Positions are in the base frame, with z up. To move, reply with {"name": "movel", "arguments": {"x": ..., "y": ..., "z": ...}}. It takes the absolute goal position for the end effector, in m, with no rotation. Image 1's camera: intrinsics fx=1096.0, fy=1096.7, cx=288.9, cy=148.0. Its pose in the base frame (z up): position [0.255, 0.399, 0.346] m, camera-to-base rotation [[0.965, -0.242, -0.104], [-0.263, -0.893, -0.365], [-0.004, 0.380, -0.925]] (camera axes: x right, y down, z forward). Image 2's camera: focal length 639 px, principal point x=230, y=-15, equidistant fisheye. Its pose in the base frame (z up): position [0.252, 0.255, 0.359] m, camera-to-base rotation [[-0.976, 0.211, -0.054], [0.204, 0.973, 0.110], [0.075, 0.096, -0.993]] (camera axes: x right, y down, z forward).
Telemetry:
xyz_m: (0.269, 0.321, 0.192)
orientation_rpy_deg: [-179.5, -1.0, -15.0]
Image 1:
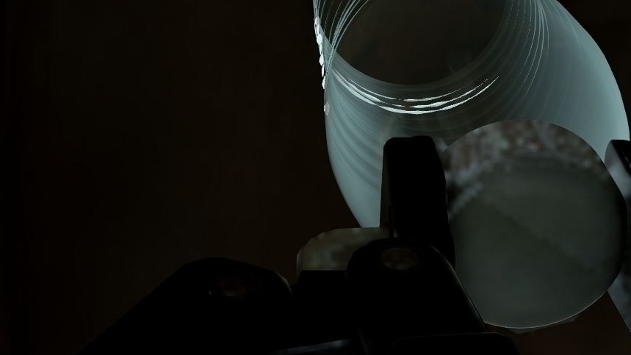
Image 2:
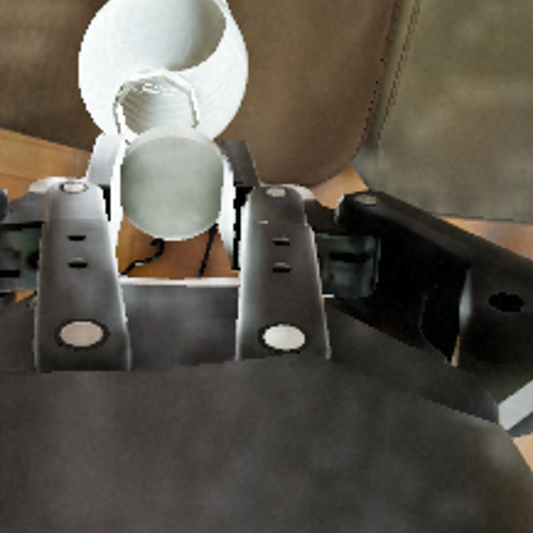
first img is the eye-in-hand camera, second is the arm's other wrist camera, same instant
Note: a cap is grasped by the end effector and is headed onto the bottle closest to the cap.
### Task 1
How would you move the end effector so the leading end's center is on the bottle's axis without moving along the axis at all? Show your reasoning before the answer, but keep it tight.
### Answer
Now at (0.269, 0.321, 0.192)
Move by (0.002, -0.015, 0.000)
x: 0.269 + 0.002 = 0.271
y: 0.321 - 0.015 = 0.306
z: 0.192 + 0.000 = 0.192
So: {"name": "movel", "arguments": {"x": 0.271, "y": 0.306, "z": 0.192}}
